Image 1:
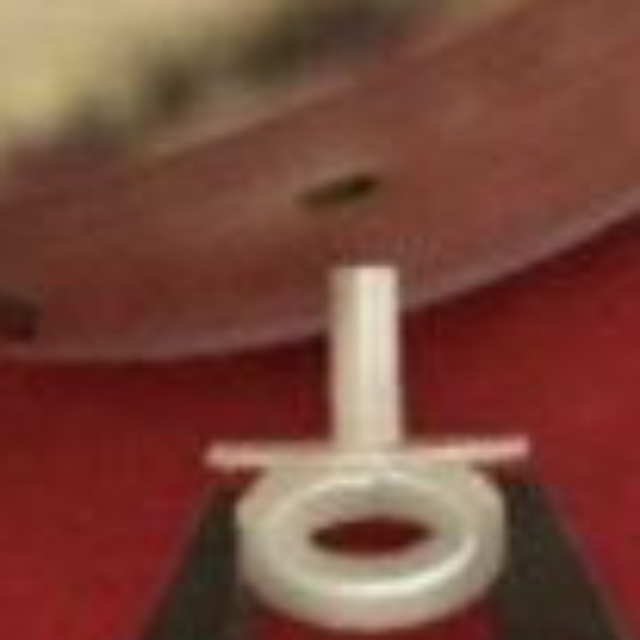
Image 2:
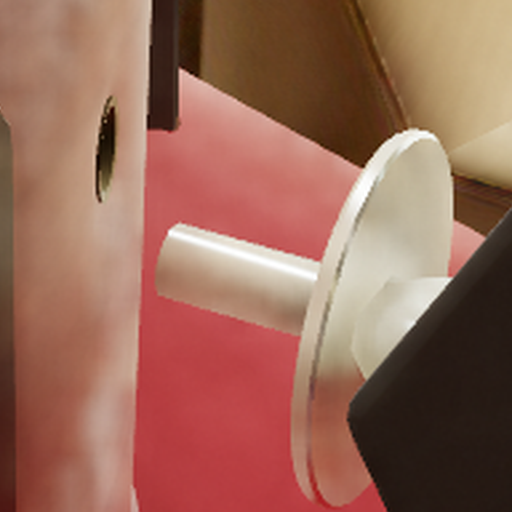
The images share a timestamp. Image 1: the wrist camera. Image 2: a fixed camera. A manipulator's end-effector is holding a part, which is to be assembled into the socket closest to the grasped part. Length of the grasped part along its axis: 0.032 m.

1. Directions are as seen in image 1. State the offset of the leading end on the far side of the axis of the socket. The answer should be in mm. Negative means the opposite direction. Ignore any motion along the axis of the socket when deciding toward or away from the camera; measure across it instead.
8
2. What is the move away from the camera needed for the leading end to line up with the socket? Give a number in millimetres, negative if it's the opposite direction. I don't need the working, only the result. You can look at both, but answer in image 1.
-8
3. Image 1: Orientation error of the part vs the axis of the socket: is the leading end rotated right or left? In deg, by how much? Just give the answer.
16° right
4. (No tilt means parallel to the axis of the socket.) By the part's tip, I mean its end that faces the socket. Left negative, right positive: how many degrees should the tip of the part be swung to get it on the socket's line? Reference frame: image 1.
-16°
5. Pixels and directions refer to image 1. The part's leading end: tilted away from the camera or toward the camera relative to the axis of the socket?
toward
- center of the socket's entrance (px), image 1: (341, 195)
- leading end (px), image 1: (362, 269)
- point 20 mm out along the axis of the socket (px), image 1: (416, 425)
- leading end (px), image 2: (171, 260)
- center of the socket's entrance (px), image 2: (110, 149)
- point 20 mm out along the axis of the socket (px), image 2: (385, 177)
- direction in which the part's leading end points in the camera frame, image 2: [-0.87, -0.20, 0.44]
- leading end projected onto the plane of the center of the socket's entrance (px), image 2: (103, 252)
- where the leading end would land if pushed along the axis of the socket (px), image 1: (344, 216)
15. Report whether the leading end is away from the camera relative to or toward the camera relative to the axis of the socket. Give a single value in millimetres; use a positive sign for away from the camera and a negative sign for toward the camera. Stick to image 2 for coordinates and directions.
2
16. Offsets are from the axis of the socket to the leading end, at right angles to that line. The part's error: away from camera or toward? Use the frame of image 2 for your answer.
Away from the camera.
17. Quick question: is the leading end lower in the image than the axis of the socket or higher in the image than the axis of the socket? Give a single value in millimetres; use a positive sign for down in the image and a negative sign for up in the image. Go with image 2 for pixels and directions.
8
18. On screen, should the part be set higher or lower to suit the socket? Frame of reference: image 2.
higher
